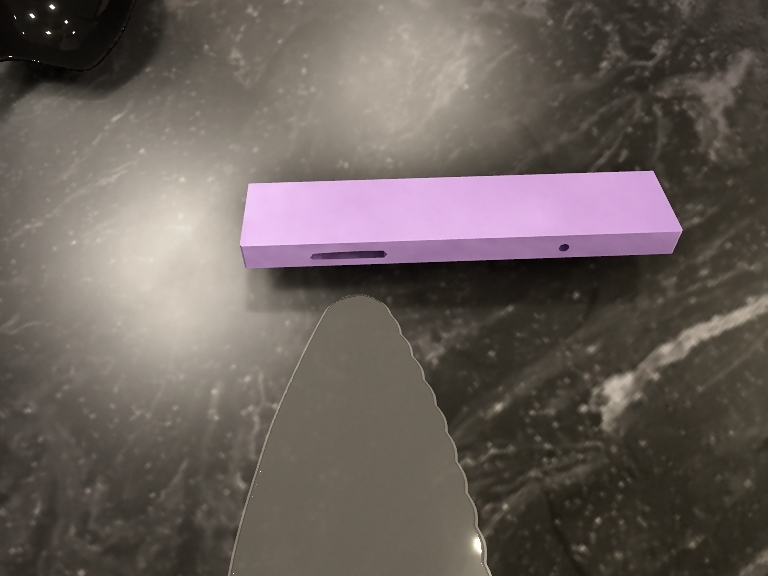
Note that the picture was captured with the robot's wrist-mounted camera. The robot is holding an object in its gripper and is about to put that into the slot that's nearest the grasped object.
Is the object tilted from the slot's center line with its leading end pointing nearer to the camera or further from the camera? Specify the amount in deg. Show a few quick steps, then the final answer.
If it were straight, the object would be seen about 49° from end-on
It's seen about 49° from end-on
Its rear end leans 49 - 49 = 0°
Final answer: 0°

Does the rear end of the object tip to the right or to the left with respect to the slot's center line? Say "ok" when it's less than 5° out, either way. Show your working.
Leading end at [356, 293]
50 mm back along its center line: [358, 435]
If it were straight, that would be at [359, 434]
The difference has a component of 1.3 px to the left
At about 3.76 px/mm, that's 1.3 / 3.76 = 0.3 mm
Its rear end leans asin(0.3 / 50) = 0° that way
Final answer: ok

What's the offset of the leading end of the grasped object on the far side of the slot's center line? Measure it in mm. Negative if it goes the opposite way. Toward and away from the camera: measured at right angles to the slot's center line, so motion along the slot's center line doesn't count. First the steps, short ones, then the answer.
Leading end at [356, 293], slot at [348, 255]
Gap along the axis ≈ 8.7 mm
Pushed straight in, it lands at [356, 273]
Its miss has a component of 18.4 px further from the camera
Scale that way ≈ 2.17 px/mm
Offset = 18.4 / 2.17 = 8.5 mm
Final answer: +8.5
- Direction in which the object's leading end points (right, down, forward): [-0.04, -0.75, 0.66]
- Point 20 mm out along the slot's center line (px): [349, 303]
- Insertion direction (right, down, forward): [-0.04, -0.74, 0.67]
